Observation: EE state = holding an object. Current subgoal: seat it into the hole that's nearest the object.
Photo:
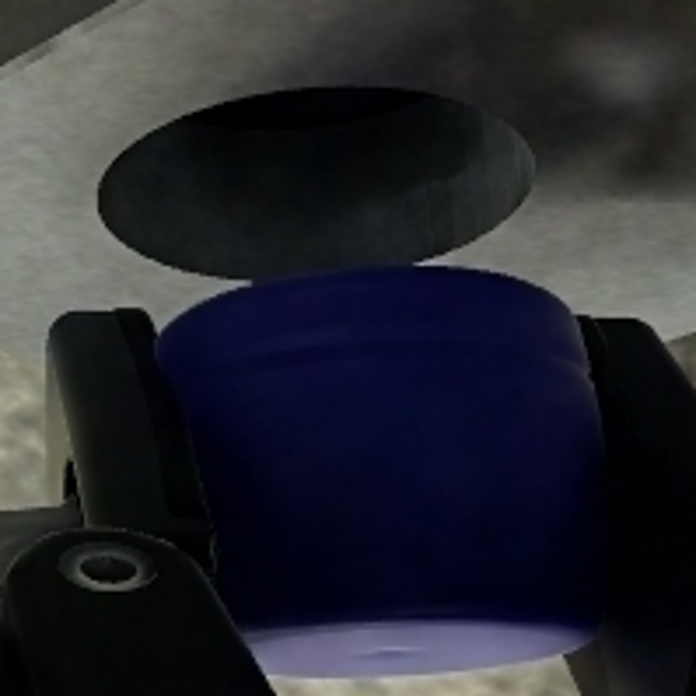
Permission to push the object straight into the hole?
No. Tilt the object's back end 7° toward the viewer, pivoting on its leading end. Shift the object 2 mm to the left and 1 mm away from the viewer. Then slide it straight in.
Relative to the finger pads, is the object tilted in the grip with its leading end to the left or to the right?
left
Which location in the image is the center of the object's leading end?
(358, 323)
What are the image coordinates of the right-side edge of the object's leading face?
(572, 306)
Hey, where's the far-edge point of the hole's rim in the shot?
(322, 281)
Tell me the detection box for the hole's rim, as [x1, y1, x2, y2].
[96, 85, 535, 282]
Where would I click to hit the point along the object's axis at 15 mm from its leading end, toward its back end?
(378, 531)
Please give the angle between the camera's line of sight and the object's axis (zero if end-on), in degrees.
74
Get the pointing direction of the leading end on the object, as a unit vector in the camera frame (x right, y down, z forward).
[-0.02, -0.93, 0.35]
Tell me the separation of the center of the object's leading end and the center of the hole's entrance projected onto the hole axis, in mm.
11
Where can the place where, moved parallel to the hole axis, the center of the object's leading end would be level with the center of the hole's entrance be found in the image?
(344, 185)
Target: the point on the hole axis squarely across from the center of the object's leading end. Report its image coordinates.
(325, 329)
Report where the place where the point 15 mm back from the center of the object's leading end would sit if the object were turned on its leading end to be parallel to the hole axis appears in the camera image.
(377, 524)
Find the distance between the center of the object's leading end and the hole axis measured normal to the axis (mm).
2
